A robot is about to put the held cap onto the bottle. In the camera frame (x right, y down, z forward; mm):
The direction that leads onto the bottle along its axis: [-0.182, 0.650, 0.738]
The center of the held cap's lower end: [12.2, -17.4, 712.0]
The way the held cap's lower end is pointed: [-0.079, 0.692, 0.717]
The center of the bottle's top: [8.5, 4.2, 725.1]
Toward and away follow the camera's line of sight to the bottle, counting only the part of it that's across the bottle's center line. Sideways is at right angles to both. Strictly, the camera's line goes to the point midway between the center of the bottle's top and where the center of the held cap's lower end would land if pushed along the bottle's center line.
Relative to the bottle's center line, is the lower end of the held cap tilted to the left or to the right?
right
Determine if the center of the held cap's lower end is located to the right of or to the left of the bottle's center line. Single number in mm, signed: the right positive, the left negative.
-2.4
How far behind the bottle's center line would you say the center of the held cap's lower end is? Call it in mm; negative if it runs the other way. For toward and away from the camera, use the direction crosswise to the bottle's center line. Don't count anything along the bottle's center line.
7.2
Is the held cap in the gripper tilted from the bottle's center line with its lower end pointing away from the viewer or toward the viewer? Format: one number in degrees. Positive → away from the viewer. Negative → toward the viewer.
-1
